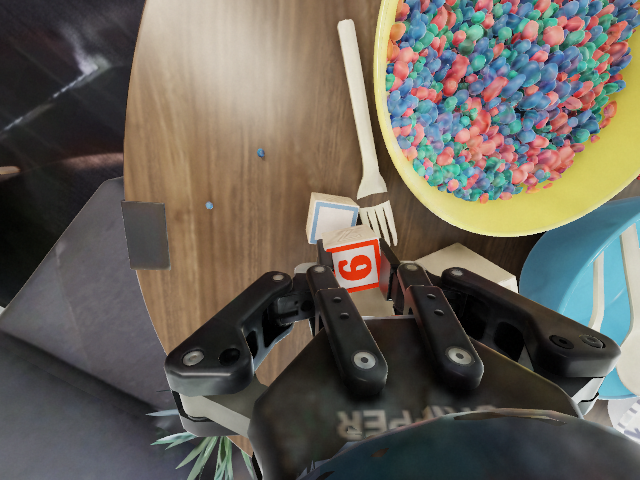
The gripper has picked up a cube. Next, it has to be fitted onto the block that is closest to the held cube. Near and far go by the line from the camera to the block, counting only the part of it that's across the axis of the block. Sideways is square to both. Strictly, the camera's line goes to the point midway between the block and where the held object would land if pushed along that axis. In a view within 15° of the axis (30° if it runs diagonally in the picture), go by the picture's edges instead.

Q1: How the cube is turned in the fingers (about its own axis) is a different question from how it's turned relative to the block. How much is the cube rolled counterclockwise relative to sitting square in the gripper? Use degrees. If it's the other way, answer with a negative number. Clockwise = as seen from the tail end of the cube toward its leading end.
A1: 11.2
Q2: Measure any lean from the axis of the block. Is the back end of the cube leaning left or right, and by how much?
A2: Left, 1.9°
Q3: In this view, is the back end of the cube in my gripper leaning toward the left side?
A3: Yes
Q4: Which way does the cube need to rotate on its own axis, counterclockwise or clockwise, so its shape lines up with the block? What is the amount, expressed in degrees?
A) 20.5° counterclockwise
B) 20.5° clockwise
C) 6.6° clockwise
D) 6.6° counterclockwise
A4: B
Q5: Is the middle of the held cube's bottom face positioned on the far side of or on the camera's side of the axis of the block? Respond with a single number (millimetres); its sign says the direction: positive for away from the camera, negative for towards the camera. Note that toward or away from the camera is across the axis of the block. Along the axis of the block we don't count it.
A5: 16
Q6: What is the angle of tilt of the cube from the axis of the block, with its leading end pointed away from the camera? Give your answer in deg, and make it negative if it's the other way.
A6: 3.6
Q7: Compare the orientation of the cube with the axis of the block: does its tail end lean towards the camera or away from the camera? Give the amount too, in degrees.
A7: 3.6° towards
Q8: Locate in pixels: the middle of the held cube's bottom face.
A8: [347, 249]
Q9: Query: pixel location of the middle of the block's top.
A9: [334, 225]
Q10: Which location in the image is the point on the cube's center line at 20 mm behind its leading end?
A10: [352, 261]
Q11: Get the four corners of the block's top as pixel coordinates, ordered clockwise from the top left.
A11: [316, 201], [359, 207], [350, 248], [309, 243]
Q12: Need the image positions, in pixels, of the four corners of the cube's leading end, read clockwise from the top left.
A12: [320, 232], [366, 223], [373, 266], [328, 275]
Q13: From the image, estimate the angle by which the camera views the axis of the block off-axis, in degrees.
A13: 19.5
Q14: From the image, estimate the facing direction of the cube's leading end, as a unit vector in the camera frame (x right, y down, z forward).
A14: [-0.06, -0.30, 0.95]
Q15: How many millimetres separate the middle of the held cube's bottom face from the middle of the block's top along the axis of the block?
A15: 8 mm
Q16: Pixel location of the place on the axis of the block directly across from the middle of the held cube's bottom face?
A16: [336, 229]
